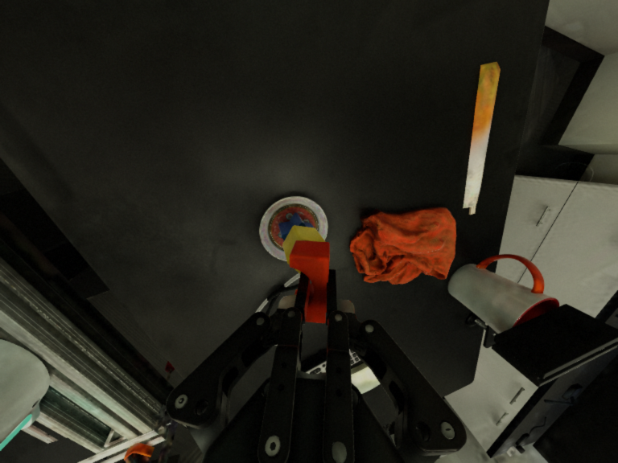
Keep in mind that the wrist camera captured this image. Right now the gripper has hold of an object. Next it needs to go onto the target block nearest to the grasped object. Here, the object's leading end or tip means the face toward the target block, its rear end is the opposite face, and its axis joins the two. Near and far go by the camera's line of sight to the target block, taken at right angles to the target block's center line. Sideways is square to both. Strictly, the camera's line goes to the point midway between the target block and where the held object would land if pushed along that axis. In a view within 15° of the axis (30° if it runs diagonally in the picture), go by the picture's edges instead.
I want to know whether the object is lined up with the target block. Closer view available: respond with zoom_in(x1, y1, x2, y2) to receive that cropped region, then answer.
zoom_in(280, 220, 390, 330)
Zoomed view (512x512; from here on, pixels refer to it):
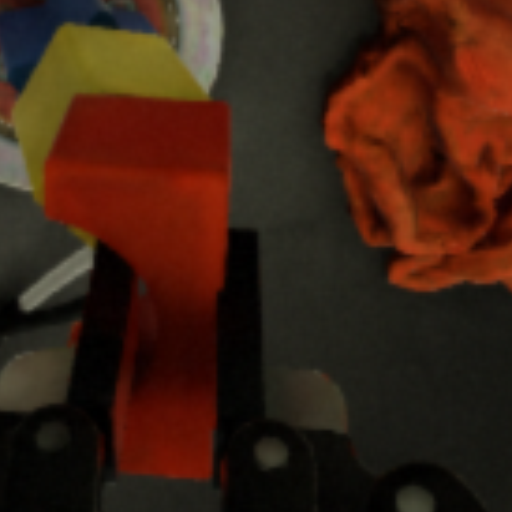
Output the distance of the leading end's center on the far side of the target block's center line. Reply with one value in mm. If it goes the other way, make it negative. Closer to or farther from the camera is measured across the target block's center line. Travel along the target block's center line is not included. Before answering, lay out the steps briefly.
Leading end at (146, 238), target block at (137, 177)
Gap along the axis ≈ 8.9 mm
Pushed straight on, it lands at (135, 215)
Its miss has a component of 33.2 px further from the camera
Scale that way ≈ 4.19 px/mm
Offset = 33.2 / 4.19 = 7.9 mm
Final answer: 7.9
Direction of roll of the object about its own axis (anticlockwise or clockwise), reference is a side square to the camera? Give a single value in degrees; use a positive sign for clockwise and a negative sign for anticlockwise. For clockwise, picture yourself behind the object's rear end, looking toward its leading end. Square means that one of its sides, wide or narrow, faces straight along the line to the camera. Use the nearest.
-7
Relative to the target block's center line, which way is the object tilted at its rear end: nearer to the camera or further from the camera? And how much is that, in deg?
10° nearer
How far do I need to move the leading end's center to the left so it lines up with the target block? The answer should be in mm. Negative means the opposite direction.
-3.6
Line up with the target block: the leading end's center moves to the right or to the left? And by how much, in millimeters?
3.6 mm right
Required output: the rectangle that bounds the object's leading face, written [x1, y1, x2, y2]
[71, 91, 230, 372]
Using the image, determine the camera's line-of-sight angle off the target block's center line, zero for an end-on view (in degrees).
32
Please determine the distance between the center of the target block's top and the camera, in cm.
18.7 cm
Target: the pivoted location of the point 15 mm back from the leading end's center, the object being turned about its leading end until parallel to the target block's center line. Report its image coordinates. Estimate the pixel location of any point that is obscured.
(168, 283)
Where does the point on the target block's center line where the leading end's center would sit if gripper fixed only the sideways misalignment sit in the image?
(148, 199)
